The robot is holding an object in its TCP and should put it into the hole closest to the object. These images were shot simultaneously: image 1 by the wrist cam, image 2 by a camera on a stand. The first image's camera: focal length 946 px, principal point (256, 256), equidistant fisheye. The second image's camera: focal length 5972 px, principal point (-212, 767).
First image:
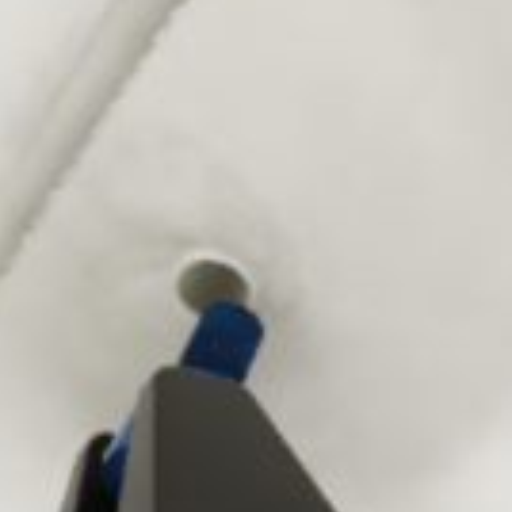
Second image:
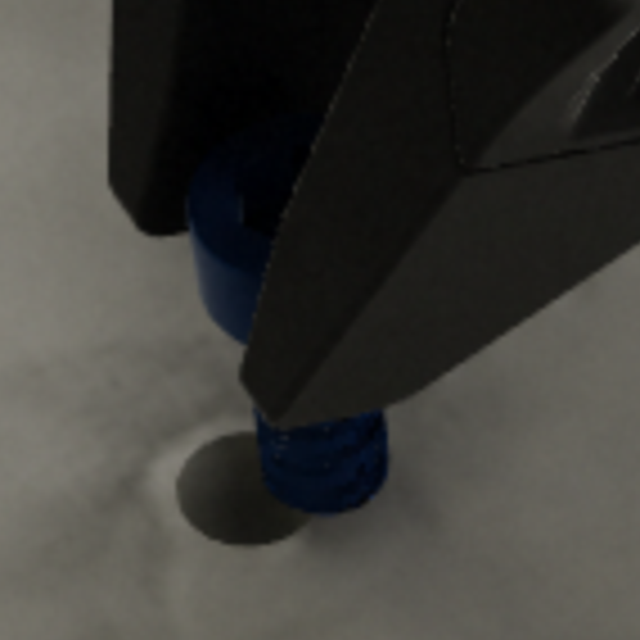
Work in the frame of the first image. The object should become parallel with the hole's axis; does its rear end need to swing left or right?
right
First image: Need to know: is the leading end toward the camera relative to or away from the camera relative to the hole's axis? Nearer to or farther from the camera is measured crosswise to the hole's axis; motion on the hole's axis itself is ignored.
away
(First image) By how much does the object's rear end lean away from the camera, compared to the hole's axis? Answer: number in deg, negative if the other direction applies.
-1
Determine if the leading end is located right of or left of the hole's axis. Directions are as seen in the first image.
right
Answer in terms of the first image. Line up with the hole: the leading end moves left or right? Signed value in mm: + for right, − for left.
-3.5
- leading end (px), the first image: (232, 326)
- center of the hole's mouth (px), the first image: (212, 291)
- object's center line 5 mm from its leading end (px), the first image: (220, 351)
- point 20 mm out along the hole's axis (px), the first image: (175, 405)
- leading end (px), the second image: (325, 466)
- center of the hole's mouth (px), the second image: (248, 487)
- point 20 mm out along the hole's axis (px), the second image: (245, 278)
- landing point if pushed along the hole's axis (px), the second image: (325, 481)
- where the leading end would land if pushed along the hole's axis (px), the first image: (234, 319)
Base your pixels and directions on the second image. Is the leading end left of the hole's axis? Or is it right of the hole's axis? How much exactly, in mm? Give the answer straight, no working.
right, 4.8 mm
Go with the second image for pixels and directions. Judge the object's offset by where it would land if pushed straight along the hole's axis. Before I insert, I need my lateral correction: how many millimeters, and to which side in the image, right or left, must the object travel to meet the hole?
4.8 mm, left
